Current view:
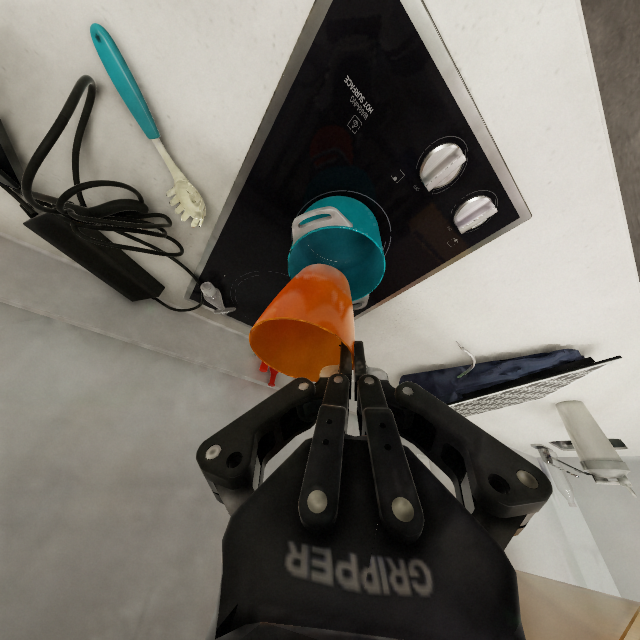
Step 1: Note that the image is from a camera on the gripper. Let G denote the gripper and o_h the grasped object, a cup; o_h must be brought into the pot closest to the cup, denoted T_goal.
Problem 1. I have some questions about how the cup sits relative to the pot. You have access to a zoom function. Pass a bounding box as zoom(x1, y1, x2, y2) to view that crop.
zoom(100, 80, 470, 450)
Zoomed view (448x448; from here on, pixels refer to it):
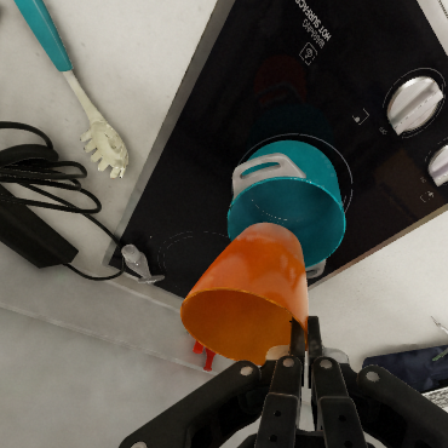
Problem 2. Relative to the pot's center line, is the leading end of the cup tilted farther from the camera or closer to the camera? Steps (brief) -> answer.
Leading end at [270, 249]
50 mm back along its center line: [254, 297]
If it were straight, that would be at [264, 302]
The difference has a component of 3.5 px closer to the camera
At about 0.85 px/mm, that's 3.5 / 0.85 = 4.1 mm
Its back end leans asin(4.1 / 50) = 5° that way, so its leading end points farther from the camera
So: Farther
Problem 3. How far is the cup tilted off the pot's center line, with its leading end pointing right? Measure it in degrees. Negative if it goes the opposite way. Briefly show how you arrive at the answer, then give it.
Leading end at [270, 249]
50 mm back along its center line: [254, 297]
If it were straight, that would be at [264, 302]
The difference has a component of 10.6 px left
At about 1.49 px/mm, that's 10.6 / 1.49 = 7.1 mm
Its back end leans asin(7.1 / 50) = 8° that way, so its leading end points right
So: 8
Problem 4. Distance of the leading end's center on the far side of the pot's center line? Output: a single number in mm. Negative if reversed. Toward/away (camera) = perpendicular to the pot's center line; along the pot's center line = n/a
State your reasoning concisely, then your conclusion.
Leading end at [270, 249], pot at [284, 231]
Gap along the axis ≈ 50.1 mm
Pushed straight in, it lands at [274, 209]
Its miss has a component of 21.1 px closer to the camera
Scale that way ≈ 0.86 px/mm
Offset = 21.1 / 0.86 = 24.5 mm
So: -24.5
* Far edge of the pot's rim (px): [280, 269]
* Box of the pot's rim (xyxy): [228, 179, 343, 269]
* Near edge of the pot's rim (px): [290, 178]
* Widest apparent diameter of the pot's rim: 116 px
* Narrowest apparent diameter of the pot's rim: 90 px
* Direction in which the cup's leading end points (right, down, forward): [0.22, -0.73, 0.65]
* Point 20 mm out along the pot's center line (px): [283, 246]
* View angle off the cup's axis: 41°
